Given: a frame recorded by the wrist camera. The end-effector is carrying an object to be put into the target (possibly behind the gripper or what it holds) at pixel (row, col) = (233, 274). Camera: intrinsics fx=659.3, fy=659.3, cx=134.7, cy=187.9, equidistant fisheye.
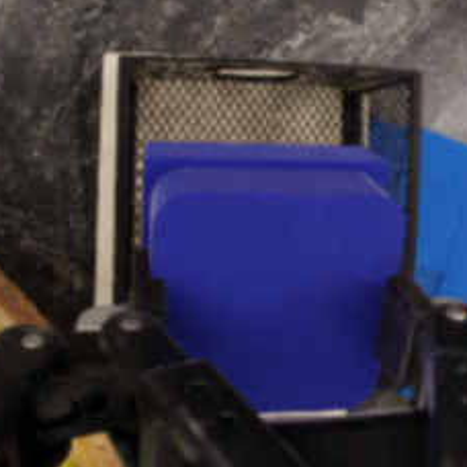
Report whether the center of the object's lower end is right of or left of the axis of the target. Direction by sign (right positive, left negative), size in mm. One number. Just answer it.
-10.2
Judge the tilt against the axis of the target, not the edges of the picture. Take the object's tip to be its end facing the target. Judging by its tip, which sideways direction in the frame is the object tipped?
Right
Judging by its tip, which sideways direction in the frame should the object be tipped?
Left
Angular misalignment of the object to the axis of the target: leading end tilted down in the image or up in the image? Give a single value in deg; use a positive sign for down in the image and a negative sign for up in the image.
-15
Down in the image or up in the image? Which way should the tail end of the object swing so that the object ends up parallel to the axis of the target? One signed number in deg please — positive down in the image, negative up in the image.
-15
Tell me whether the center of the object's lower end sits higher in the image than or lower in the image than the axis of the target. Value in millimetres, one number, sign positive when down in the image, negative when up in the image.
3.0
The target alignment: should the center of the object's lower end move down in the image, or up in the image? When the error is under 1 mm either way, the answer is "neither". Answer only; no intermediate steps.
up
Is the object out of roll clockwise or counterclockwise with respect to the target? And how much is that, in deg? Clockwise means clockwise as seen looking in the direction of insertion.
1 degree counterclockwise
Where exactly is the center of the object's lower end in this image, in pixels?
x=251, y=250
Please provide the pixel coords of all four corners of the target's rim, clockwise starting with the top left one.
x=128, y=59, x=413, y=74, x=395, y=386, x=121, y=394
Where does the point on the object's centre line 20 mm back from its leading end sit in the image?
x=262, y=279
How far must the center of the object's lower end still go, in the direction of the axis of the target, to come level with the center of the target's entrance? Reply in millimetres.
13.8 mm
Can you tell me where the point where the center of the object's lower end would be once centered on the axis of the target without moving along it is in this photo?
x=285, y=239
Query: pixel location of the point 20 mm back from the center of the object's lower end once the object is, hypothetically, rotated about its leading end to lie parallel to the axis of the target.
x=266, y=260
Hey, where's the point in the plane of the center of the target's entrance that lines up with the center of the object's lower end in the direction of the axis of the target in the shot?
x=242, y=243
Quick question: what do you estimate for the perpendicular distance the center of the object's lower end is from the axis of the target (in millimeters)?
10.7
